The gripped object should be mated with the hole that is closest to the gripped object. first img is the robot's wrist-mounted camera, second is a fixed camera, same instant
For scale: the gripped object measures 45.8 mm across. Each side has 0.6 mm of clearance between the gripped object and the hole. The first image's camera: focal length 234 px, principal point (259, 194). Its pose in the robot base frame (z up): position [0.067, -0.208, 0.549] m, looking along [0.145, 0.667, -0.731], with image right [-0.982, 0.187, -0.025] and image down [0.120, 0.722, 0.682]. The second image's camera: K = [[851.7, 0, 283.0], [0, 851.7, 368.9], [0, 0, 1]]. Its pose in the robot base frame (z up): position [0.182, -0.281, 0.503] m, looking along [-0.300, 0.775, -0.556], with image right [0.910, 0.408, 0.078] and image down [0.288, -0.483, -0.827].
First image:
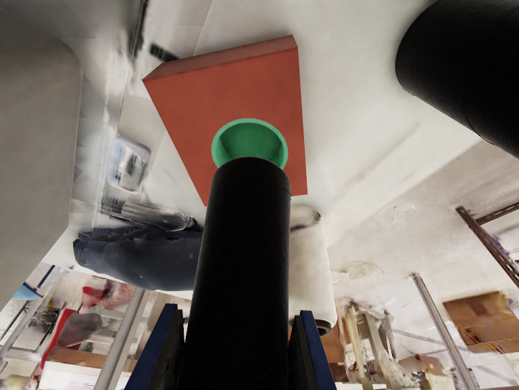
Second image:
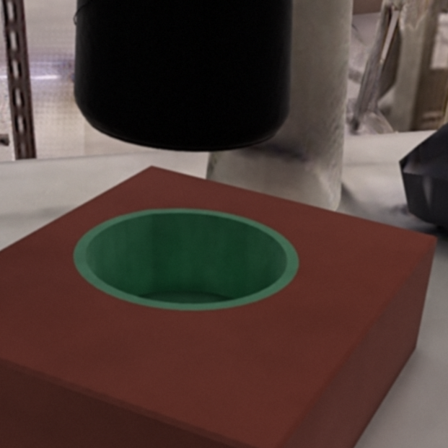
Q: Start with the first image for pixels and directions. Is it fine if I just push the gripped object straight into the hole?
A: No. Shift the gripped object 3 mm left and 1 mm closer to the camera. Then slide it straight in.
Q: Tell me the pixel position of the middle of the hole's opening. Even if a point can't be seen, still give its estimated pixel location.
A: (250, 154)
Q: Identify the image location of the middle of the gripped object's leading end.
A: (251, 185)
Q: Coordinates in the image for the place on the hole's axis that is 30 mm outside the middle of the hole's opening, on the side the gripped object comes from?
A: (247, 183)
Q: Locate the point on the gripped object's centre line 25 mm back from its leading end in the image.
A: (248, 217)
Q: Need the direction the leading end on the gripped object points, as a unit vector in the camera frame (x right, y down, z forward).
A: [0.04, -0.69, 0.72]
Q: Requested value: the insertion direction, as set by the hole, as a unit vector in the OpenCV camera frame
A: [0.03, -0.68, 0.73]
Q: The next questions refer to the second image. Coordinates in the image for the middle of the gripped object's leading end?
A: (183, 118)
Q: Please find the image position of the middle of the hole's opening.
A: (187, 253)
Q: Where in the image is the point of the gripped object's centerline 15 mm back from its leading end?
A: (185, 47)
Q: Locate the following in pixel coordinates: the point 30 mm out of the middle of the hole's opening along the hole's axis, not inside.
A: (189, 127)
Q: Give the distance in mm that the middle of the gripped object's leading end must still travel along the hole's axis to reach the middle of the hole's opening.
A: 31 mm
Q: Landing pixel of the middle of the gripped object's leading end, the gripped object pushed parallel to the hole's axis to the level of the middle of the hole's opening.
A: (181, 249)
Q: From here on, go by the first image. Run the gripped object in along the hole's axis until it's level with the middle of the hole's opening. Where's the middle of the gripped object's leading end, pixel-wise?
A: (253, 155)
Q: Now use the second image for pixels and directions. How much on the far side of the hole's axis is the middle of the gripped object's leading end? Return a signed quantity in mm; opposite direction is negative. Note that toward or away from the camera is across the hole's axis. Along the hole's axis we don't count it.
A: 2
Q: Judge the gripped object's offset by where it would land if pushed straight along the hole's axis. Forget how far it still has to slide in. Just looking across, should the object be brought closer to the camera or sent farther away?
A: closer
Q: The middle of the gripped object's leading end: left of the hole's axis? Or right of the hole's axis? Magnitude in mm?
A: 1 mm left
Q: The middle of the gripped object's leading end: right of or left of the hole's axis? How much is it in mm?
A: 1 mm left
